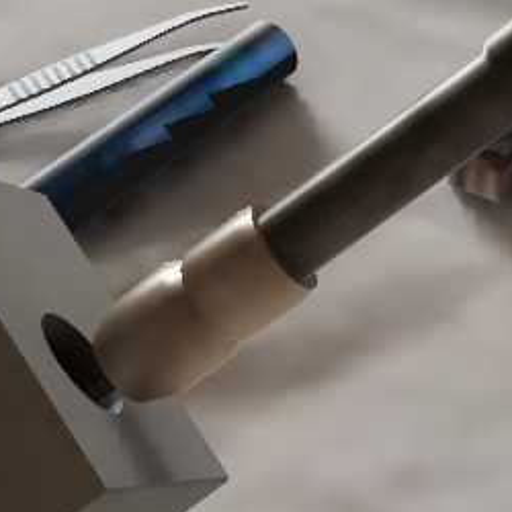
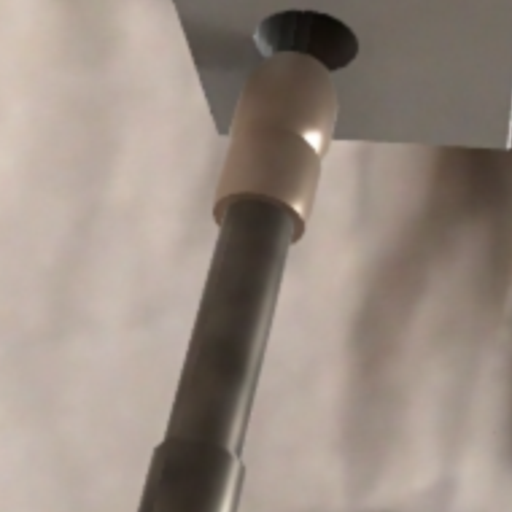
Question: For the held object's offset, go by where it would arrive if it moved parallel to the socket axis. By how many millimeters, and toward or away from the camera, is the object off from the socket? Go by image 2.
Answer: 5 mm away from the camera.
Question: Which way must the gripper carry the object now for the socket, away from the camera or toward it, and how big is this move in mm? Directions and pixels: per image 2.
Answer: Toward the camera, 5 mm.
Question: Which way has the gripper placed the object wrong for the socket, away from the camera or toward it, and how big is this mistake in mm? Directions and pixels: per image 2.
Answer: Away from the camera, 5 mm.
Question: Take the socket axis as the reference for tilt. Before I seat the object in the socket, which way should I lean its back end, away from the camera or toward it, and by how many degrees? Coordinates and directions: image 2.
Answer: Away from the camera, by 7 degrees.
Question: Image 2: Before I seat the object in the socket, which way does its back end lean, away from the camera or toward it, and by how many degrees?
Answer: Toward the camera, by 7 degrees.
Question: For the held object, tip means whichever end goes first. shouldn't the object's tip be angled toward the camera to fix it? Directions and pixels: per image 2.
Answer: yes
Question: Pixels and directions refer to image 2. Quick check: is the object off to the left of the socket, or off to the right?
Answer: It's off to the left.
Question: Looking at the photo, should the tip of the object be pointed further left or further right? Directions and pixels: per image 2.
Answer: It should be pointed further left.
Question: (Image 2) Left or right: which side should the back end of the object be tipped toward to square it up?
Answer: Right
